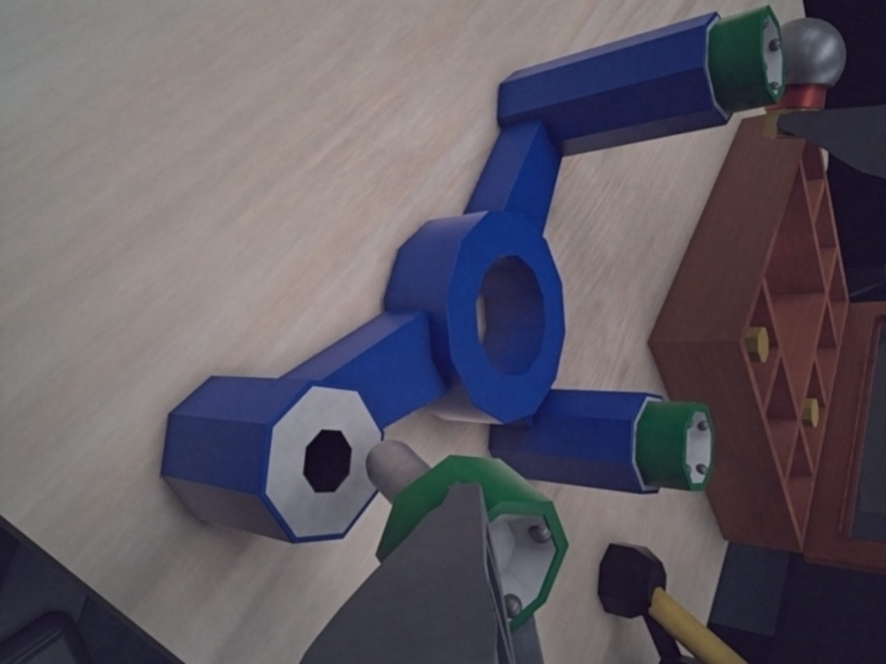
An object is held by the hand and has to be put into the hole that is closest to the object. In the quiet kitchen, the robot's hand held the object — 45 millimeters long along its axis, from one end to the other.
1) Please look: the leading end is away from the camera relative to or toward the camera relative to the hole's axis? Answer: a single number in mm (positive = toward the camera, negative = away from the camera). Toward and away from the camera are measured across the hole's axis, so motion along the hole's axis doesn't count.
-7

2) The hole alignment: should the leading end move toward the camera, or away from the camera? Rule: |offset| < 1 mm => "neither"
Toward

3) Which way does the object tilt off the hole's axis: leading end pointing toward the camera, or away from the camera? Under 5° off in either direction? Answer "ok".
Away

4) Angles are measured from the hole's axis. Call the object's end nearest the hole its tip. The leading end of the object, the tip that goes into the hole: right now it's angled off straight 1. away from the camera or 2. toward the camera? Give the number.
1

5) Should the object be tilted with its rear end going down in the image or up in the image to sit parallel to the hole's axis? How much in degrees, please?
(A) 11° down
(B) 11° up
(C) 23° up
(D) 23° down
C

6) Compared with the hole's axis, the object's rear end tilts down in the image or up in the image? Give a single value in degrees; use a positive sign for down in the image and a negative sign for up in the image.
23

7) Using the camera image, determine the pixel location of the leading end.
(384, 458)

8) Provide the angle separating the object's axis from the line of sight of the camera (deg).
40°

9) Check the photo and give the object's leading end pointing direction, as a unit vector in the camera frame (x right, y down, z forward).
[-0.52, -0.33, 0.79]

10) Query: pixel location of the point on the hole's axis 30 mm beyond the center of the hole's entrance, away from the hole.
(428, 475)

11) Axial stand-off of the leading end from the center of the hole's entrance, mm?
11 mm

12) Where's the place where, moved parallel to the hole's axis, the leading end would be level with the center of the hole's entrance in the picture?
(351, 453)
